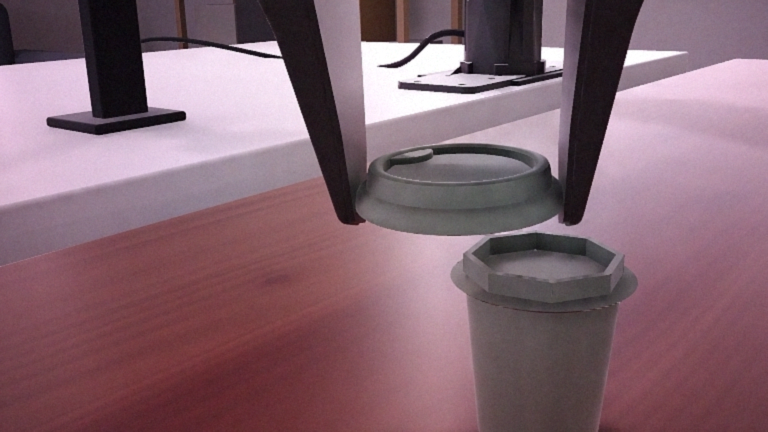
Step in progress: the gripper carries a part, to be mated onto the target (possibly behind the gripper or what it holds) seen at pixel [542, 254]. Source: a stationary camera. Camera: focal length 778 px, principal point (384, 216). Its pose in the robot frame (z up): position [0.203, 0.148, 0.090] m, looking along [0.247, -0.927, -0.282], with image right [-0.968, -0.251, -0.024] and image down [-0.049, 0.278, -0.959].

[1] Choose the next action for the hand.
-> Move the part 15.4 mm right and 13.9 mm farther from the camera. Then slide it straight on.

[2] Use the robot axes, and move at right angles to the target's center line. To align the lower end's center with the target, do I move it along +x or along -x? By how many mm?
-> -x, 13.9 mm

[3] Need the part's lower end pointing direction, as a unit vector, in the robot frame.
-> [-0.02, -0.03, -1.00]

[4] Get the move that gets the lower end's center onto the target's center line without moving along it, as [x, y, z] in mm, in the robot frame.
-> [-13.9, -15.4, 0.0]

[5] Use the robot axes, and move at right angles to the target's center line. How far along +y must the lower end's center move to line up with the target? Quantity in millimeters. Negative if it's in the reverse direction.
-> -15.4
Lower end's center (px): (458, 202)
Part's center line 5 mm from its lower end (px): (458, 174)
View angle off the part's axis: 73 degrees
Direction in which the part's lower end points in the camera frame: [0.05, 0.95, 0.30]
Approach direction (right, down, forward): [0.02, 0.96, 0.28]
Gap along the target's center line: 13.9 mm
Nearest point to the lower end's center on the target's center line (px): (545, 184)
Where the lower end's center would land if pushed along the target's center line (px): (458, 277)
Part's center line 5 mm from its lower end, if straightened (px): (458, 174)
